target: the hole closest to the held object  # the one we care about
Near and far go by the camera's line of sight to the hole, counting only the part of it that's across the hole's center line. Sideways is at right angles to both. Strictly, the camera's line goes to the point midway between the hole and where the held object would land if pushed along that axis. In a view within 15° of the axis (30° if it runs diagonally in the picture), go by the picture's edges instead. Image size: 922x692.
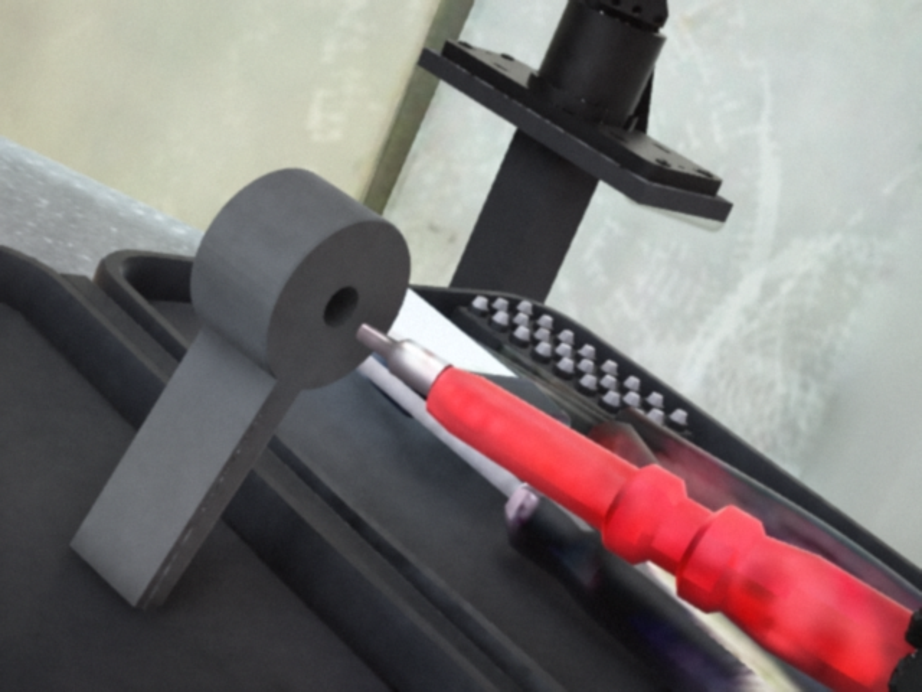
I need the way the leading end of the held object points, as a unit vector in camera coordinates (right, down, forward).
[-0.80, -0.48, 0.36]
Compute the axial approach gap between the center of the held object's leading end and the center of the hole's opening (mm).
3.5
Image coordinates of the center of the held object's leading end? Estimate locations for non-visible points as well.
[361, 331]
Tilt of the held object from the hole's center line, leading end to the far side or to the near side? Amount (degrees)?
10 degrees to the near side
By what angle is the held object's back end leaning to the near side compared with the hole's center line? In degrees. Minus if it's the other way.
-10
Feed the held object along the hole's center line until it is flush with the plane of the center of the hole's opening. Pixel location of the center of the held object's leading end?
[347, 321]
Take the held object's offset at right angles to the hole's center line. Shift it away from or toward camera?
Toward
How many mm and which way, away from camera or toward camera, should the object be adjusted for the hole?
3.8 mm toward the camera.
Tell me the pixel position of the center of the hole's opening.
[341, 306]
